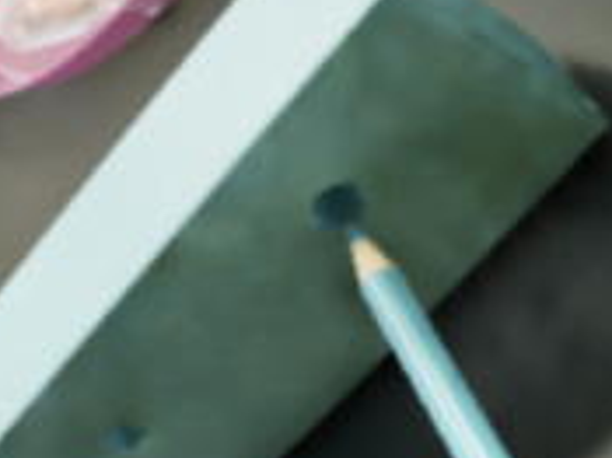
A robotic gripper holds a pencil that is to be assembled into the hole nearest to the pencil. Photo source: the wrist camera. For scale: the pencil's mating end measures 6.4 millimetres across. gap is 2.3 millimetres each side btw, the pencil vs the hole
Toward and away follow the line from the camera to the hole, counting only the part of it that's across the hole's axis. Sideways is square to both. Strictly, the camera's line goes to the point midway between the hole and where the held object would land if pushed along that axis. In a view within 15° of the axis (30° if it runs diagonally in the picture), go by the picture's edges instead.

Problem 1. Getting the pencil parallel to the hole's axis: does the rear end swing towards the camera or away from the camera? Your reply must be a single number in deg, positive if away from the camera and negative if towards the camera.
0.0
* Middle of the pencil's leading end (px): x=349, y=225
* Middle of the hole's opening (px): x=338, y=206
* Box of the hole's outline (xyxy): [309, 182, 366, 230]
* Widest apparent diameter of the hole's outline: 62 px
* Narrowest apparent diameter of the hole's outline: 41 px
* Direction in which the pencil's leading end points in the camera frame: [-0.37, -0.58, 0.73]
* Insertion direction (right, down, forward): [-0.37, -0.58, 0.73]
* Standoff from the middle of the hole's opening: 7 mm
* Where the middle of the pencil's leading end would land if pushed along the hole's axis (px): x=333, y=197
